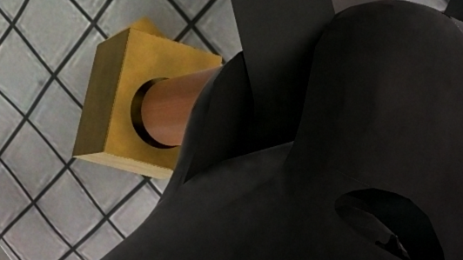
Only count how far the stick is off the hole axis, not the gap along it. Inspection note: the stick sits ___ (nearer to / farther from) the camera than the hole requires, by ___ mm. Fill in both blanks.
Farther from, 1.5 mm
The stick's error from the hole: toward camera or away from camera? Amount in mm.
Away from camera, 1.5 mm.
